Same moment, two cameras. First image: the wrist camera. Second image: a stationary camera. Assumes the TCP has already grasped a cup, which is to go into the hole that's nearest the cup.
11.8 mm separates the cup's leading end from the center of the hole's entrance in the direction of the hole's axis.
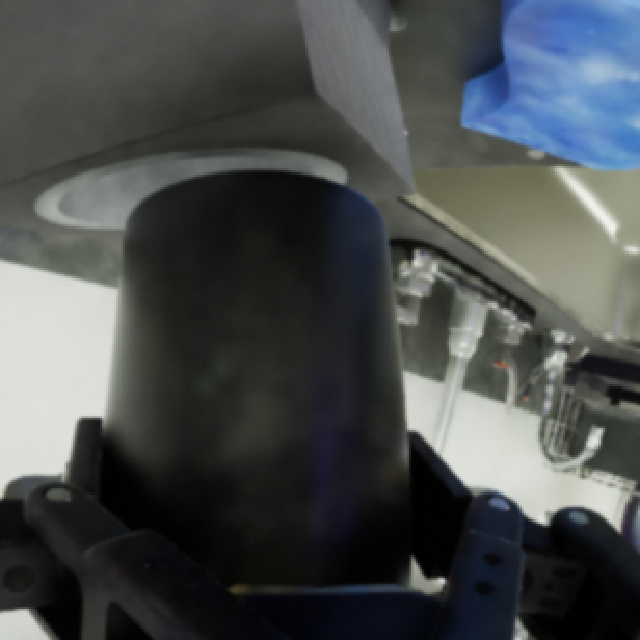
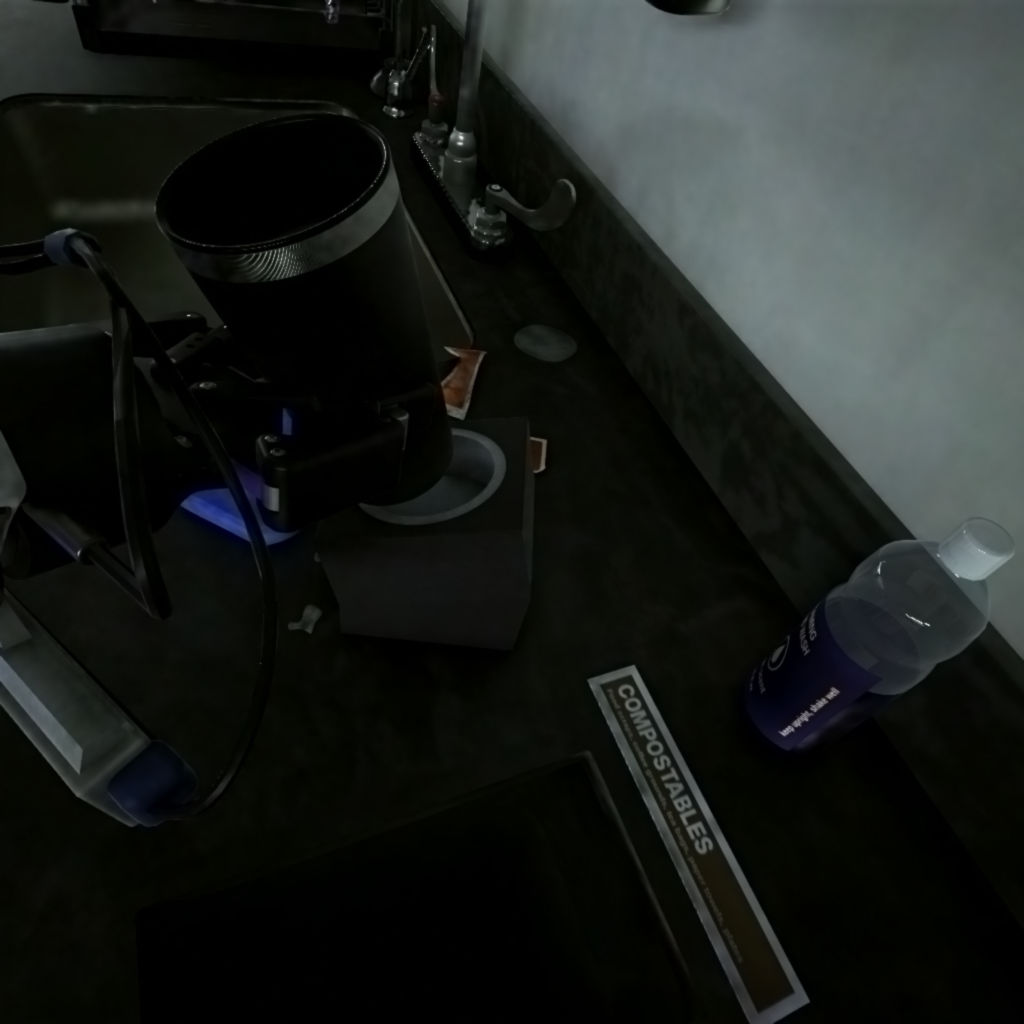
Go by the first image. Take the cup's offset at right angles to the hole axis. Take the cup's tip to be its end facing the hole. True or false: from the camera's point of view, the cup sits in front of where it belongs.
True

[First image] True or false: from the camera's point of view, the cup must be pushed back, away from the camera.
True
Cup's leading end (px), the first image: [255, 226]
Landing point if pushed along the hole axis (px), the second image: [398, 473]

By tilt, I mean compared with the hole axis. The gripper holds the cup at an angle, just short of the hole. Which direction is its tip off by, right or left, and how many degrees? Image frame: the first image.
Right, 6 degrees

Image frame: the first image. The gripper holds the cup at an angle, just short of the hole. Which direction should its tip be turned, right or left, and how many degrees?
Left, 6 degrees
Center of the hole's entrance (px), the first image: [191, 196]

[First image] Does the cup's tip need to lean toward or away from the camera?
It needs to lean toward the camera.

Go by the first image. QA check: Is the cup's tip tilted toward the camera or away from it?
The tip is tilted 14° away from the camera.
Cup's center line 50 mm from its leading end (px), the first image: [255, 414]

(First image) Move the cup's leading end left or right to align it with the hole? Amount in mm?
Left, 16.3 mm
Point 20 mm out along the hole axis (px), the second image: [422, 443]
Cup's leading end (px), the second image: [394, 457]
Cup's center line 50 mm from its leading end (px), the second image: [367, 394]
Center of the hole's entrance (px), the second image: [429, 472]
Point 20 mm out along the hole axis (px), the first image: [199, 266]
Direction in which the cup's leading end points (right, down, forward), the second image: [0.12, 0.55, 0.82]
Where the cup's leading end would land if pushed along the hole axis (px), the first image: [249, 184]

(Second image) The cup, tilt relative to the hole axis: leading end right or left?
Right

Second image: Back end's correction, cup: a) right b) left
a
